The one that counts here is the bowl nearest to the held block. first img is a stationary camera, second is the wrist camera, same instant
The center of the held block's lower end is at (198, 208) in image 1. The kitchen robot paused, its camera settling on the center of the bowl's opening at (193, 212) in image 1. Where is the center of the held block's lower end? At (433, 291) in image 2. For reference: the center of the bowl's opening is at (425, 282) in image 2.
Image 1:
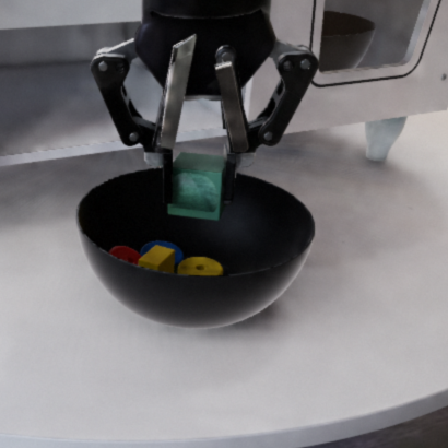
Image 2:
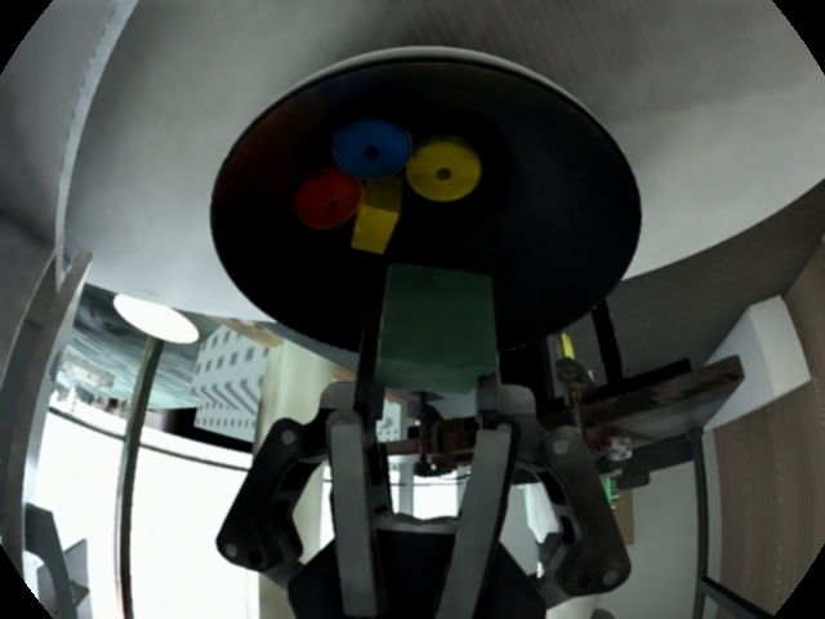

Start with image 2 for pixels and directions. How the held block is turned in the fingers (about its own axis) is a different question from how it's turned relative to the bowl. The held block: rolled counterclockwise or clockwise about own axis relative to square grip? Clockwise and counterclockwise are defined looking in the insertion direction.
Clockwise
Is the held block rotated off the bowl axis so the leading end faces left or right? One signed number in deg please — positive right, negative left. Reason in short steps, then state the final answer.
Leading end at (433, 291)
30 mm back along its center line: (431, 363)
If it were straight, that would be at (434, 364)
The difference has a component of 3.0 px left
At about 2.88 px/mm, that's 3.0 / 2.88 = 1.0 mm
Its rear end leans asin(1.0 / 30) = 2° that way, so its leading end points right
Answer: 2
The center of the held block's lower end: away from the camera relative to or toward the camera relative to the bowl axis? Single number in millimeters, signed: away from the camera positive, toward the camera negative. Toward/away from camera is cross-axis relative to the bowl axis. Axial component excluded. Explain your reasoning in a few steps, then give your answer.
Image 2: leading end at (433, 291), bowl at (425, 282)
Image 1: leading end at (198, 208), bowl at (193, 212)
Let g be the gap along the axis, d the offset away from image 2's camera, and s the offset to the right in image 2
s ≈ 2.8 mm
In image 2 it looks 3.4 mm out along the axis: 0.82 g + 0.57 d - 0.01 s = 3.4
In image 1 it looks 3.1 mm out along the axis: 0.89 g - 0.45 d = 3.1
Solving: g = 3.8 mm, d = 0.6 mm
Answer: 0.6
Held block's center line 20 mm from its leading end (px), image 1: (199, 183)
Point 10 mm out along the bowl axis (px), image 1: (194, 200)
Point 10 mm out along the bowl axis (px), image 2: (425, 304)
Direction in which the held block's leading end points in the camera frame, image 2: [0.06, -0.86, 0.50]
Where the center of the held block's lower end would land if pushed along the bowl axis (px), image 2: (433, 283)
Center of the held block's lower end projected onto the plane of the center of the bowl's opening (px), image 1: (197, 213)
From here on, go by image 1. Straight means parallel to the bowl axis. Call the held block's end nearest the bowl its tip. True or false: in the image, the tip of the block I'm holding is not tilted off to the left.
True
